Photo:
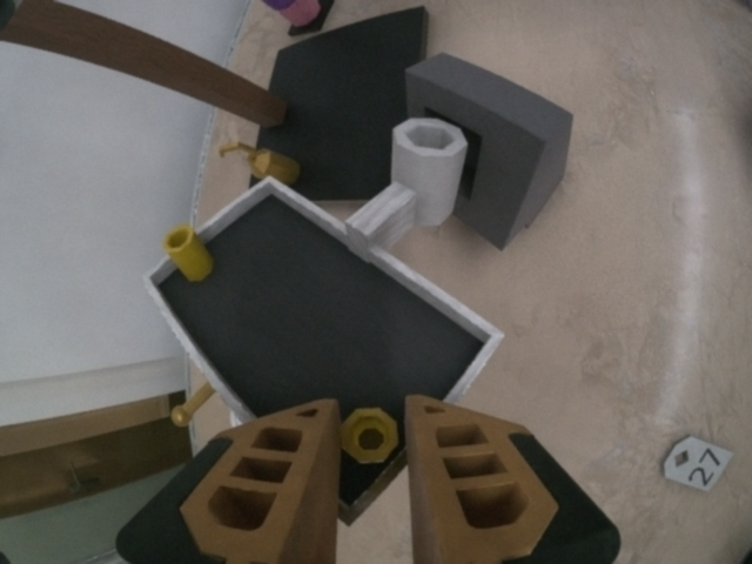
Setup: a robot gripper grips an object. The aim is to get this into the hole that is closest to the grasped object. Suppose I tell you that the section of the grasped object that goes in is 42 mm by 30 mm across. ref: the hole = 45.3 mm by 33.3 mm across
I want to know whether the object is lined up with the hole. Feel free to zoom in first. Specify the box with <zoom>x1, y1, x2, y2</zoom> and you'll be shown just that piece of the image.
<zoom>150, 0, 580, 430</zoom>
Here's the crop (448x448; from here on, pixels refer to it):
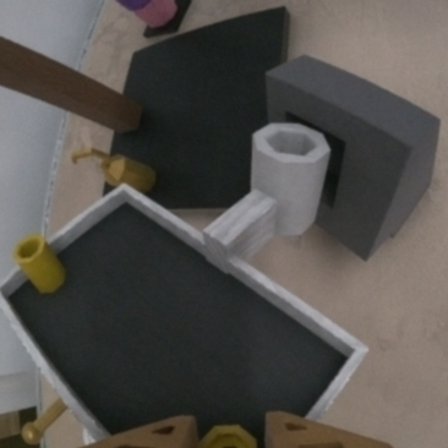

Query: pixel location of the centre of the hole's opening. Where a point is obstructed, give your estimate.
[311, 161]

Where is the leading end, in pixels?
[304, 165]

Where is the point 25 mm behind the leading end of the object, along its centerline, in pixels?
[273, 190]

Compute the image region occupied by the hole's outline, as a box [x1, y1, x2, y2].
[285, 110, 346, 209]

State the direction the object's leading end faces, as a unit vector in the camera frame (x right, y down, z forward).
[0.65, -0.64, 0.40]

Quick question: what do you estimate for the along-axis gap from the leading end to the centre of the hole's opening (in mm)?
5.2 mm

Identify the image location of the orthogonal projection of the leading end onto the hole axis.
[304, 167]

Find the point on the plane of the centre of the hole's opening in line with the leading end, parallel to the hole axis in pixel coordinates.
[311, 160]

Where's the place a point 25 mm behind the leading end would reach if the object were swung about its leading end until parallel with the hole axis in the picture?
[268, 194]

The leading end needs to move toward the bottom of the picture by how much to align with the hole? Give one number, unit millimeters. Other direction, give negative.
0.4

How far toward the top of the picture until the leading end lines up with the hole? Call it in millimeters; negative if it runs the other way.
-0.4

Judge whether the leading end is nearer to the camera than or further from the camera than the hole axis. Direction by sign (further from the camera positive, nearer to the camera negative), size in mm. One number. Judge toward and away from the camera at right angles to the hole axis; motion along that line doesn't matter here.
-0.5

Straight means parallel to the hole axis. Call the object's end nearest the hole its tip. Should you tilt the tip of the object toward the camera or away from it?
toward

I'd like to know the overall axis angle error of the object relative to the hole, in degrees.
11°
